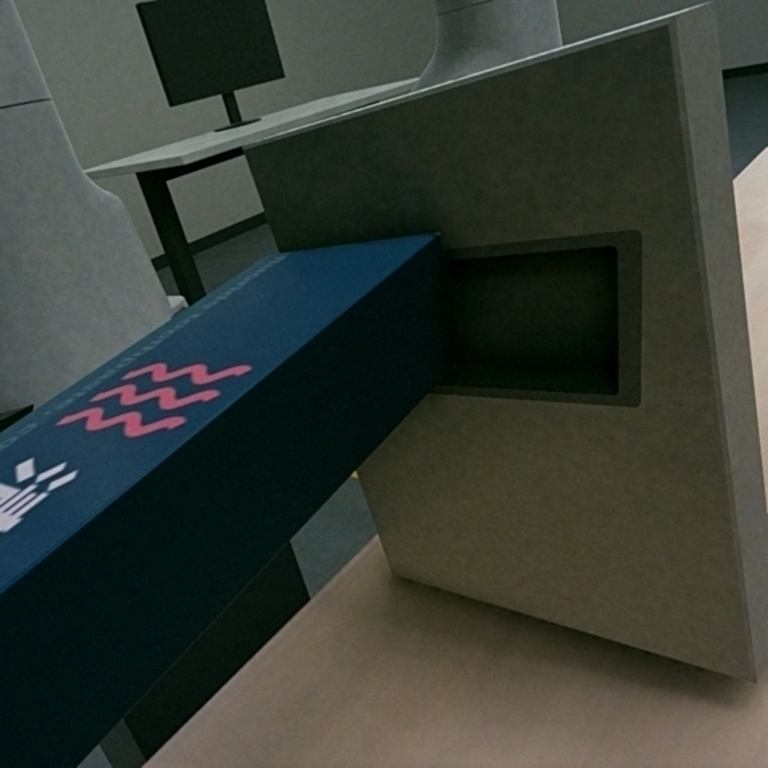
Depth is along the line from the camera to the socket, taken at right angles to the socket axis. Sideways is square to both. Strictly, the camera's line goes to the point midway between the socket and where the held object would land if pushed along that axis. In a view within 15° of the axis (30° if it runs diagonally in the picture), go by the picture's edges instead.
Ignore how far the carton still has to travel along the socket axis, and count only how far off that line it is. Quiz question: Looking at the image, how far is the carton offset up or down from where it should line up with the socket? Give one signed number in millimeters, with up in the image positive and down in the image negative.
+20 mm
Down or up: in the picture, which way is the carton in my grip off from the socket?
up
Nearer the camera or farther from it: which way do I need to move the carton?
Nearer the camera.
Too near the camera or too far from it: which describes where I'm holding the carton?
Too far from it.
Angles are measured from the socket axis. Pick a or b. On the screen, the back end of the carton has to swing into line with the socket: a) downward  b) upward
b
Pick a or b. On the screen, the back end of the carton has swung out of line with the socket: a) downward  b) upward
a
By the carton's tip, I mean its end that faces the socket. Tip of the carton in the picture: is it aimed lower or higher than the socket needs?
higher
